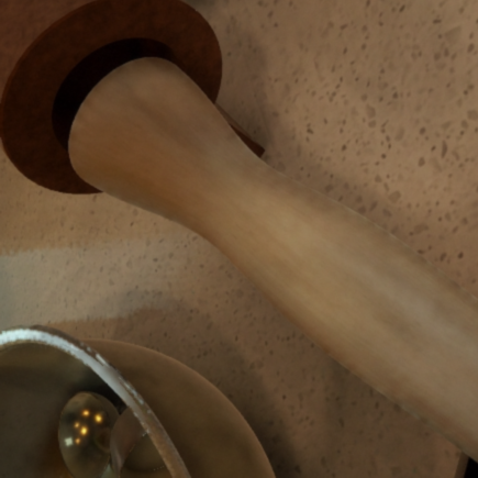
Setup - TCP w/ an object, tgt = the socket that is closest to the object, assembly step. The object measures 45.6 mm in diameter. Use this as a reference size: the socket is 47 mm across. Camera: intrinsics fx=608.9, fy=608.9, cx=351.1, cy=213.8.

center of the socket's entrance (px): (124, 103)
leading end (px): (125, 118)
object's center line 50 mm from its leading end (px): (244, 207)
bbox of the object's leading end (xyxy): [65, 56, 176, 177]
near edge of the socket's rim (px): (83, 57)
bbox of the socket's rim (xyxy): [51, 38, 187, 162]
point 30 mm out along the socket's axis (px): (175, 159)
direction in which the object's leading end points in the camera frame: [-0.79, -0.56, 0.25]
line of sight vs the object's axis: 54°
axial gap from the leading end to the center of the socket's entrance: 7.1 mm
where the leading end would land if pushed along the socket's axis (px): (113, 106)
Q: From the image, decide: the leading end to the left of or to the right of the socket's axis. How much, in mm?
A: left, 3.1 mm
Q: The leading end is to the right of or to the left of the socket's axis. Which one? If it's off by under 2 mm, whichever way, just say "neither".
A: left
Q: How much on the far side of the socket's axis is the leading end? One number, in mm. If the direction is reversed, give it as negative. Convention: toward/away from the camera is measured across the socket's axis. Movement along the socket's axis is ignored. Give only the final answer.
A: -2.1
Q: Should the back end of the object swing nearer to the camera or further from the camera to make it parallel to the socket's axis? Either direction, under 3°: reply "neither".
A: nearer
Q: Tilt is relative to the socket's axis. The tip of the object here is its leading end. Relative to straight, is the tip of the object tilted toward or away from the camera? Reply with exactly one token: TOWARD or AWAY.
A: TOWARD
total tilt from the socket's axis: 12°
